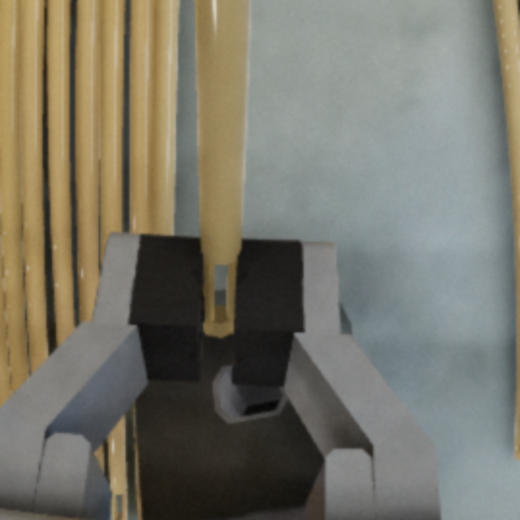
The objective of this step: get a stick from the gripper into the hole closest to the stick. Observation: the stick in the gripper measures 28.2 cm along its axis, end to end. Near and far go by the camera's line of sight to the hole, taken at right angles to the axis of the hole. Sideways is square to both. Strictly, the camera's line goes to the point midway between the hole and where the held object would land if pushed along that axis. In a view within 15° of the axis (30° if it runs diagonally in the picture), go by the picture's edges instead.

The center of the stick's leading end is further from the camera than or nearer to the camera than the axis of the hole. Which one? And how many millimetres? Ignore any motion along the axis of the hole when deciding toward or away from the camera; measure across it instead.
further, 6.5 mm
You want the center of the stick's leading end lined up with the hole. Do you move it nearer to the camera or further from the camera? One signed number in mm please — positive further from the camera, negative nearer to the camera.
-6.5
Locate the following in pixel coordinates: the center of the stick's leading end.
[220, 328]
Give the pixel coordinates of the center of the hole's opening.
[250, 390]
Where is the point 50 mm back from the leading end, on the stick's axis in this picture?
[222, 100]
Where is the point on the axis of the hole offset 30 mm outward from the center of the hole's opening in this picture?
[212, 324]
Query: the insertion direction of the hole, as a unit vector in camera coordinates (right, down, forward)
[0.23, 0.60, 0.77]
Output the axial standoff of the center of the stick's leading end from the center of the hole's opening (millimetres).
15.4 mm
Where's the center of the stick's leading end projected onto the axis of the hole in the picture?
[232, 360]
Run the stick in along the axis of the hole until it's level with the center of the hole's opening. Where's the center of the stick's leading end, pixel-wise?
[238, 361]
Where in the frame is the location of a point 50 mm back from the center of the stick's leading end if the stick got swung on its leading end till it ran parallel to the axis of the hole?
[121, 145]
